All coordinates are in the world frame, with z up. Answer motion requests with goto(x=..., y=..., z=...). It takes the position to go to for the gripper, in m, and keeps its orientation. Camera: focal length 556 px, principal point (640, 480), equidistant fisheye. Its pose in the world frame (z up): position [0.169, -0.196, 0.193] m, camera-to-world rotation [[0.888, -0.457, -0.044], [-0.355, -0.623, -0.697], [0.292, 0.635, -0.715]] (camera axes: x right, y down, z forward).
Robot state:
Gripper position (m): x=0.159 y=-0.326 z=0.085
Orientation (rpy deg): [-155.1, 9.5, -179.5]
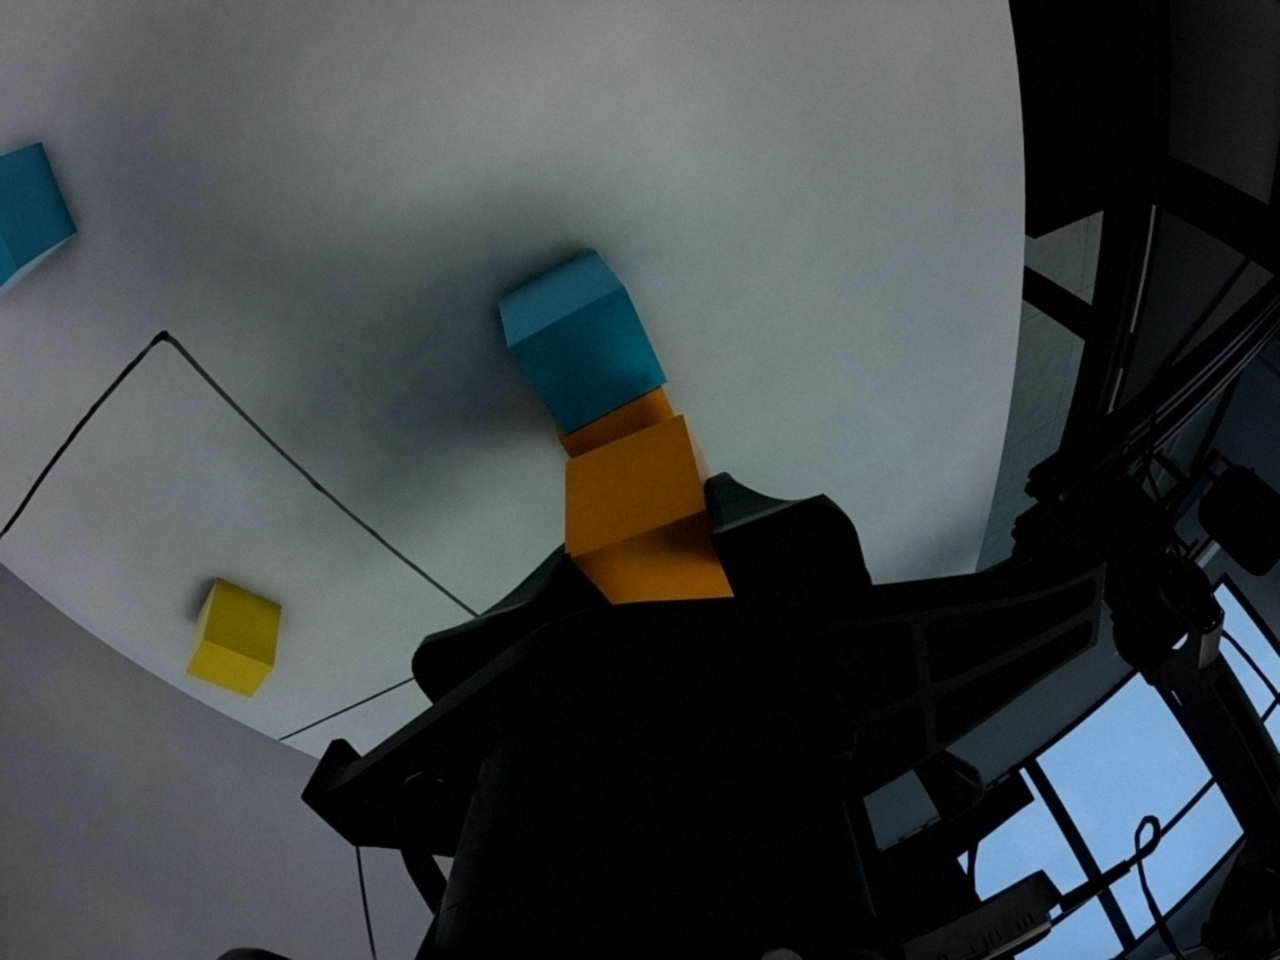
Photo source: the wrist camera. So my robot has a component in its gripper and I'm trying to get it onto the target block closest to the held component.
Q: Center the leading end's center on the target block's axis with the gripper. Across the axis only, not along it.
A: goto(x=0.157, y=-0.332, z=0.085)
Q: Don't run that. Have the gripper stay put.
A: goto(x=0.159, y=-0.326, z=0.085)
